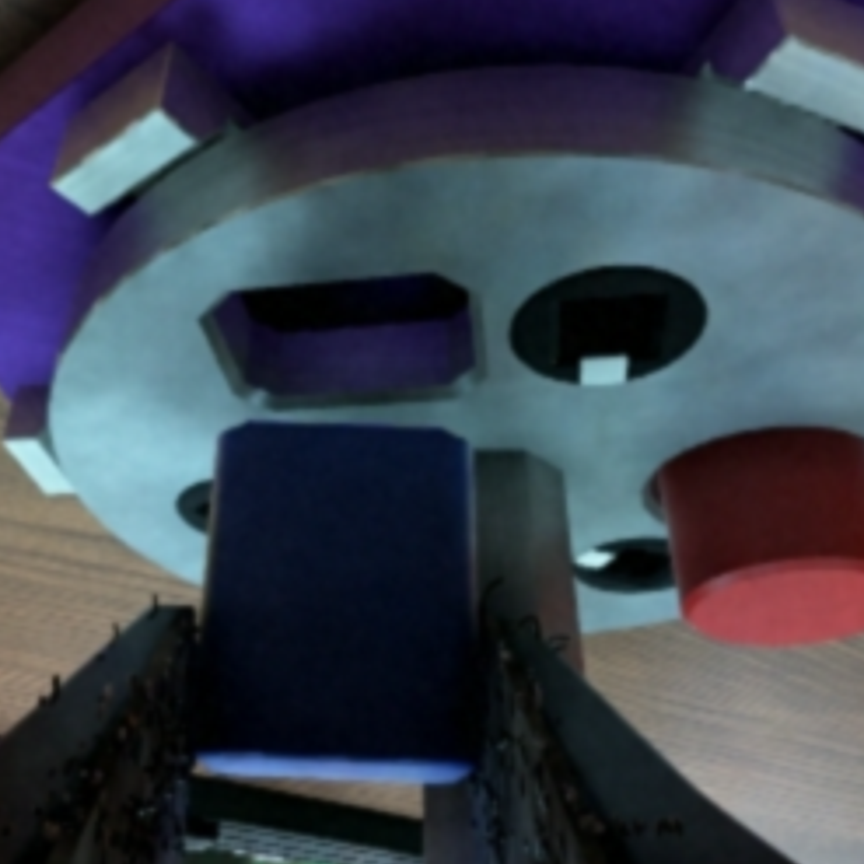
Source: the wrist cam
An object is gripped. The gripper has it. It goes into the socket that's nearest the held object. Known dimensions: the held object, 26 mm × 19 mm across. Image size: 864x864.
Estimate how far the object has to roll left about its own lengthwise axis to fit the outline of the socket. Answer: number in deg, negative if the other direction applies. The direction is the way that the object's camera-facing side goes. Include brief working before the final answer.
Across its leading end, its midline runs from (223,450) to (464,459)
Matched to the socket, that would run from (227,459) to (464,450)
So it's rolled about 11° right
=> 11

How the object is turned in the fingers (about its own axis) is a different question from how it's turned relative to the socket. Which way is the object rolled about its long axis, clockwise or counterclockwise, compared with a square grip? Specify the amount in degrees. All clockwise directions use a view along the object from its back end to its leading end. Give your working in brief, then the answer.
Across its leading end, its midline runs from (223,450) to (464,459)
Square in the fingers, that would run from (223,450) to (464,459)
So it's rolled about 0°
=> 0°

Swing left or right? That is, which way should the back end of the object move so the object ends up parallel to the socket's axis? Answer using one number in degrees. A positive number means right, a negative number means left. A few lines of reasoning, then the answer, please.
Leading end at (343,455)
30 mm back along its center line: (334,749)
If it were straight, that would be at (332,740)
The difference has a component of 2.6 px right
At about 10.78 px/mm, that's 2.6 / 10.78 = 0.2 mm
Its back end leans asin(0.2 / 30) = 0° that way
=> 0

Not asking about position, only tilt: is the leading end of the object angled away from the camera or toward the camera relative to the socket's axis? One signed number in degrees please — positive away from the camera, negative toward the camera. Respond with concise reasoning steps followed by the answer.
If it were straight, the object would be seen about 60° from end-on
It's seen about 68° from end-on
Its back end leans 68 - 60 = 8° away from the camera, so its leading end points toward the camera
=> -8

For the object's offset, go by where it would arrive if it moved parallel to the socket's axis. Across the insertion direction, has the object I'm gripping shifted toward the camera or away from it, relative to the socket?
It has shifted away from the camera.

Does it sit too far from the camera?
Yes.

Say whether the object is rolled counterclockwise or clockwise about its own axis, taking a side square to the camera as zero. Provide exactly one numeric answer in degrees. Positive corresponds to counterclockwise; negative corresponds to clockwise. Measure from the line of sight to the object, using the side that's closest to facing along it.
0
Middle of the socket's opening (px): (347,349)
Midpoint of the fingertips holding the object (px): (336,661)
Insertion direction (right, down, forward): [0.05, -0.83, 0.56]
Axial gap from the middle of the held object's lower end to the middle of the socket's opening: 10.2 mm
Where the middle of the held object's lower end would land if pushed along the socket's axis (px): (346,377)
